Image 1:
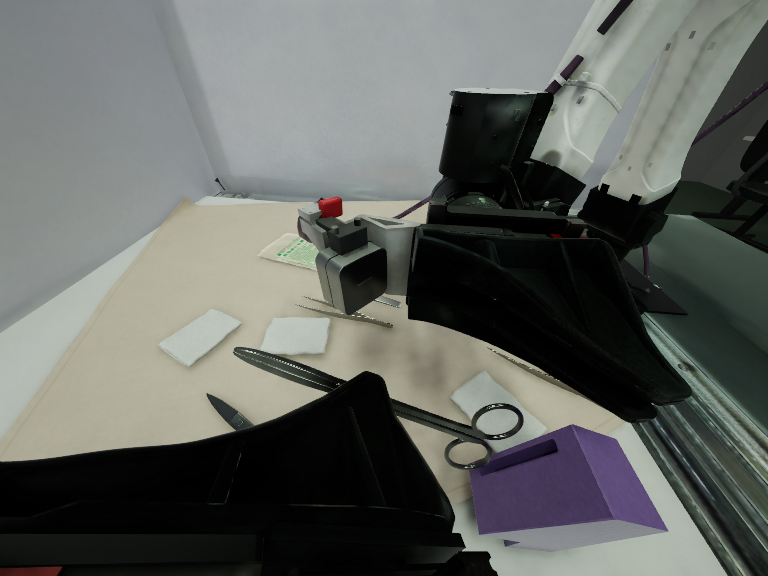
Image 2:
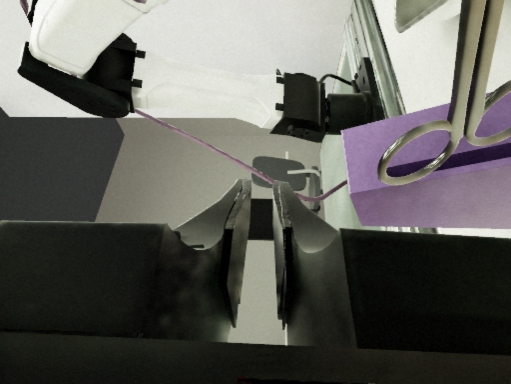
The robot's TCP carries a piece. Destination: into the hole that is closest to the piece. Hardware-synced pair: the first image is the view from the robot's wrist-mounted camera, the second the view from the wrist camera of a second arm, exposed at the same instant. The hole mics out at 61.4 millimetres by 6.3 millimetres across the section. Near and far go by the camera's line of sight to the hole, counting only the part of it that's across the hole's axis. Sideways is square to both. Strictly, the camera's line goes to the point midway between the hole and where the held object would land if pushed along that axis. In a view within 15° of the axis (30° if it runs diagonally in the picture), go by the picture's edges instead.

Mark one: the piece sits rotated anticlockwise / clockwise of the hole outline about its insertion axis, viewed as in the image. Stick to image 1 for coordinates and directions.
anticlockwise
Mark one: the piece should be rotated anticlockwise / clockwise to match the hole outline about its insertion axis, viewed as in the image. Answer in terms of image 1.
clockwise
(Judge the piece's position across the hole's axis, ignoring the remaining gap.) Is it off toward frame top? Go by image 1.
Yes
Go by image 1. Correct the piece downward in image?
Yes
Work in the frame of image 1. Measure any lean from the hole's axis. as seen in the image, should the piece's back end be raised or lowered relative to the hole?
it should be lowered.
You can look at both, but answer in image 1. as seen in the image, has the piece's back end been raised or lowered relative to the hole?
it's been raised.
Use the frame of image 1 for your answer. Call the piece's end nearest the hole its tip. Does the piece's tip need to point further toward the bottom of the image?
No
